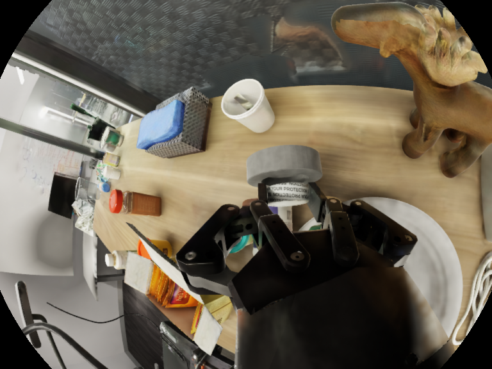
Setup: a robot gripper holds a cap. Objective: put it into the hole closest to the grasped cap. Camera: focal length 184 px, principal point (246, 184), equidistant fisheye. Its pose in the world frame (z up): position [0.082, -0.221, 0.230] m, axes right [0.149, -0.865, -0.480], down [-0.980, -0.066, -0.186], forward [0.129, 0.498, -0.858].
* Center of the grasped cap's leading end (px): (286, 187)
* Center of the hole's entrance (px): (285, 180)
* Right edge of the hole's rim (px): (308, 178)
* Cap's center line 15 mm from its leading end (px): (287, 203)
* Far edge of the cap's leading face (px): (286, 191)
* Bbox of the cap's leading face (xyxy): [265, 181, 307, 191]
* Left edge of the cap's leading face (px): (265, 189)
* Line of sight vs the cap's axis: 77°
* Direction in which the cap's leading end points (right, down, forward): [-0.03, -0.97, 0.25]
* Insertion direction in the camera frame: [-0.04, -0.97, 0.23]
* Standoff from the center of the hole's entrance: 7.6 mm
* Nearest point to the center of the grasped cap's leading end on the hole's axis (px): (285, 188)
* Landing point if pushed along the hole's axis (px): (285, 179)
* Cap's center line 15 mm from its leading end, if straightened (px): (287, 203)
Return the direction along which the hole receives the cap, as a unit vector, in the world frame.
[0.98, 0.21, 0.00]
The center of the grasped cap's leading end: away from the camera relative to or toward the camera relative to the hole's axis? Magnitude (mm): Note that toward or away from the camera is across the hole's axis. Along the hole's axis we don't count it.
Unclear from this view: somewhere between 10.0 mm toward and 7.0 mm away. I'd look again from closer, or from another side.
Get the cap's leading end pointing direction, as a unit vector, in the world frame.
[0.98, 0.21, -0.02]
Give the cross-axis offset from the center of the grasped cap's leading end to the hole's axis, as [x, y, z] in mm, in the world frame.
[-0.4, 2.0, -4.1]
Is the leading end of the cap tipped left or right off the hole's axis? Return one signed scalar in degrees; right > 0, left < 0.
0
